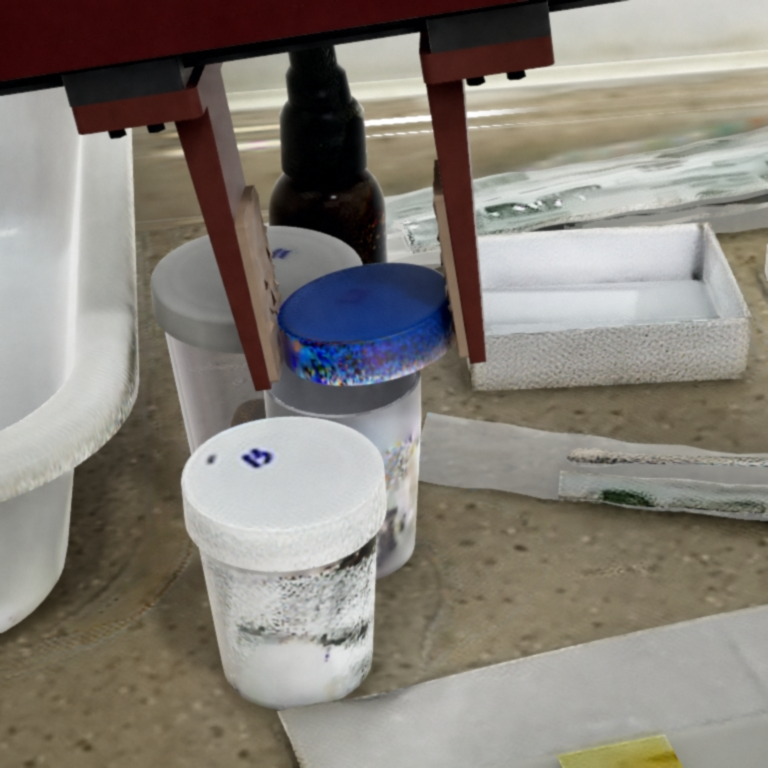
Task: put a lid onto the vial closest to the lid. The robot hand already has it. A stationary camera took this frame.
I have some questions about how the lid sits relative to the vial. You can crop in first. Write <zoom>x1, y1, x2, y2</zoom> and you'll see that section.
<zoom>170, 180, 550, 560</zoom>
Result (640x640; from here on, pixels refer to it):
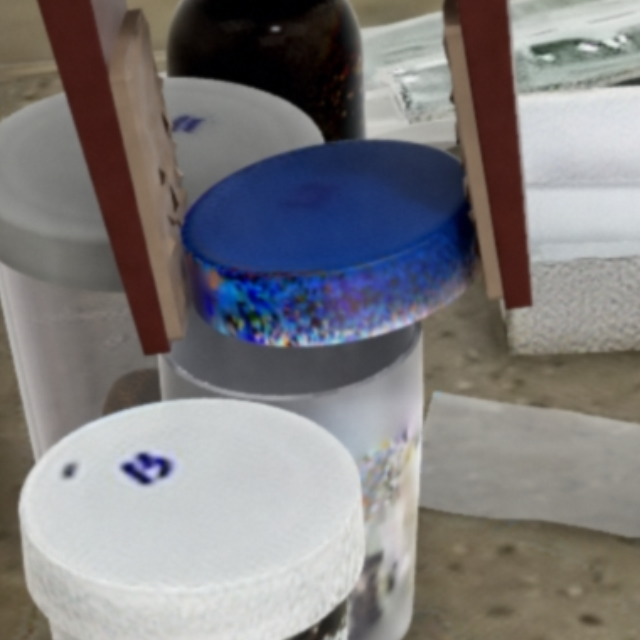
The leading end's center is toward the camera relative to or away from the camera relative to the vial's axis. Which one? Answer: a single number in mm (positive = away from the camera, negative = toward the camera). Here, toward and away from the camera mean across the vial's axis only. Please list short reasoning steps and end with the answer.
Leading end at [339, 272], vial at [288, 327]
Gap along the axis ≈ 10.2 mm
Pushed straight on, it lands at [342, 337]
Its miss has a component of 12.9 px toward the camera
Scale that way ≈ 3.73 px/mm
Offset = 12.9 / 3.73 = 3.5 mm
Final answer: -3.5
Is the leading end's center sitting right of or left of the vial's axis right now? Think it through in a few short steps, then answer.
Leading end at [339, 272], vial at [288, 327]
Gap along the axis ≈ 10.2 mm
Pushed straight on, it lands at [342, 337]
Its miss has a component of 53.1 px right
Scale that way ≈ 7.28 px/mm
Offset = 53.1 / 7.28 = 7.3 mm
Final answer: right
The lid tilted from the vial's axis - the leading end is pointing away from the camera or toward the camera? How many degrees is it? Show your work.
Leading end at [339, 272]
10 mm back along its center line: [327, 207]
If it were straight, that would be at [336, 207]
The difference has a component of 1.6 px away from the camera
At about 3.56 px/mm, that's 1.6 / 3.56 = 0.4 mm
Its tail end leans asin(0.4 / 10) = 2° that way, so its leading end points toward the camera
Final answer: toward, 2°
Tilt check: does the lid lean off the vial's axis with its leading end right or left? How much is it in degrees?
right, 7°
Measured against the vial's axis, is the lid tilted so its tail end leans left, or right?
left
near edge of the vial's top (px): [291, 398]
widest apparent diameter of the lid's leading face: 300 px
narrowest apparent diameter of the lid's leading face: 135 px
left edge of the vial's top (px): [155, 333]
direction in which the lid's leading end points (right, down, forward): [0.16, 0.86, 0.47]
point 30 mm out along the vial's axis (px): [278, 132]
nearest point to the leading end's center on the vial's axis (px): [285, 263]
